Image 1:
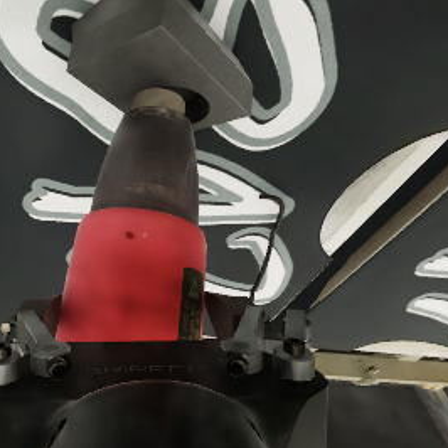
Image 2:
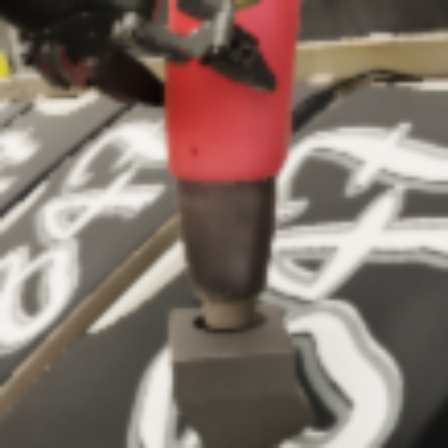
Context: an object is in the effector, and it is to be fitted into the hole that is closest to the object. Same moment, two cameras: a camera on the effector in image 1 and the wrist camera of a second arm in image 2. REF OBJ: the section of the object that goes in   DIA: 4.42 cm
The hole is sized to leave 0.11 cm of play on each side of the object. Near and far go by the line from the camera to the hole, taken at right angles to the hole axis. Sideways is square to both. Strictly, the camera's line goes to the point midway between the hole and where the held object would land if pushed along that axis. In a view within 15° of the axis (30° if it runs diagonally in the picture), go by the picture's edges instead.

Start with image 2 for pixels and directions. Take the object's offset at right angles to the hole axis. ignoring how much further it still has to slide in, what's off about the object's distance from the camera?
it's too close
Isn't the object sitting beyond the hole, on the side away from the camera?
No
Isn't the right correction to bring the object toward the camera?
No
